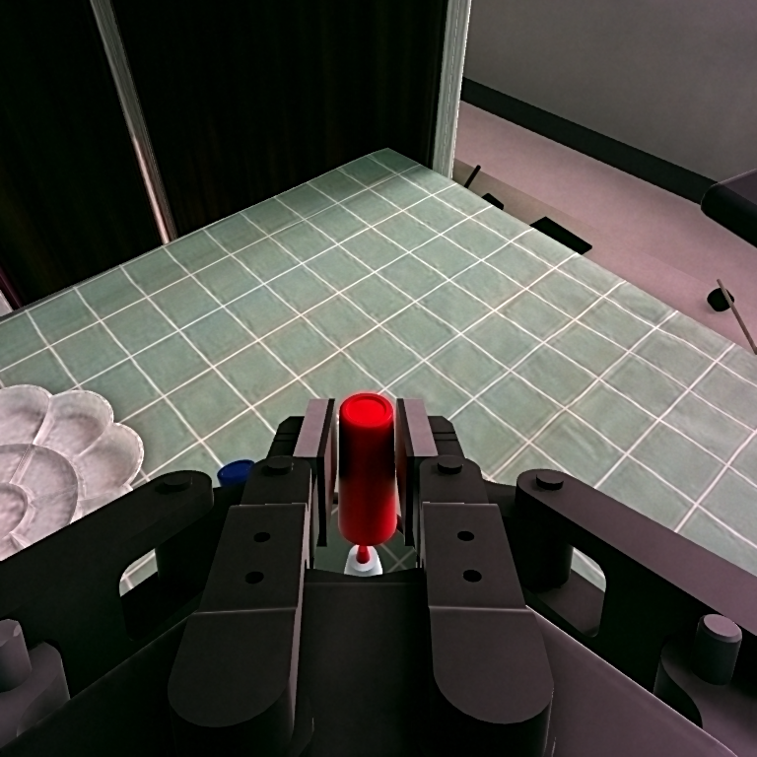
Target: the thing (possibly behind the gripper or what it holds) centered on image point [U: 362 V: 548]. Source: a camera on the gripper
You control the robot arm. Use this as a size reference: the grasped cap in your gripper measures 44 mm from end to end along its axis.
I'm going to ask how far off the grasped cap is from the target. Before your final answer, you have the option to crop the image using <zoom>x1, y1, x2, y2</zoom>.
<zoom>290, 470, 440, 620</zoom>
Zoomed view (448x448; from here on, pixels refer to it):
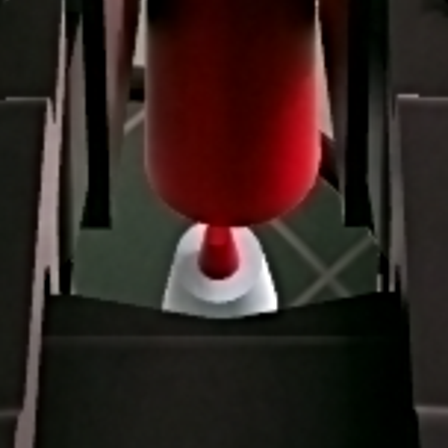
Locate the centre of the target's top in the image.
(218, 233)
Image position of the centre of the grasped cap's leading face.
(232, 155)
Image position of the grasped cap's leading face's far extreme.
(230, 86)
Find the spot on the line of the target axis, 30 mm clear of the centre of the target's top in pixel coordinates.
(214, 102)
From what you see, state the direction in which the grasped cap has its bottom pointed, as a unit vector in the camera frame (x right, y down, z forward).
[-0.01, 0.78, 0.63]
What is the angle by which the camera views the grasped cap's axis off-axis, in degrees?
37.6°
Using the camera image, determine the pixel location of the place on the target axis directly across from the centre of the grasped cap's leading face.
(215, 117)
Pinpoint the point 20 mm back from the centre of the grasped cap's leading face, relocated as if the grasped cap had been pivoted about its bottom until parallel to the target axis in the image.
(230, 51)
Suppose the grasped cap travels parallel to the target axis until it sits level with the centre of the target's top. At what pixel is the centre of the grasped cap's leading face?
(233, 268)
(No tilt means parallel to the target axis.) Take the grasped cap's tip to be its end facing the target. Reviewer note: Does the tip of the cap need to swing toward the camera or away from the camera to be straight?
The tip needs to swing 11.0° away from the camera.
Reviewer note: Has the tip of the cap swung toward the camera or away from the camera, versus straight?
The tip has swung 11.0° toward the camera.
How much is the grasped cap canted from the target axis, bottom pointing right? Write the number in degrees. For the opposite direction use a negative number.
-0.2
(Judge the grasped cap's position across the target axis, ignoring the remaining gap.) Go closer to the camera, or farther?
Farther.
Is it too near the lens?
Yes
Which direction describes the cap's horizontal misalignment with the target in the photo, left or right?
Right
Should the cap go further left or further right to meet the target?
left
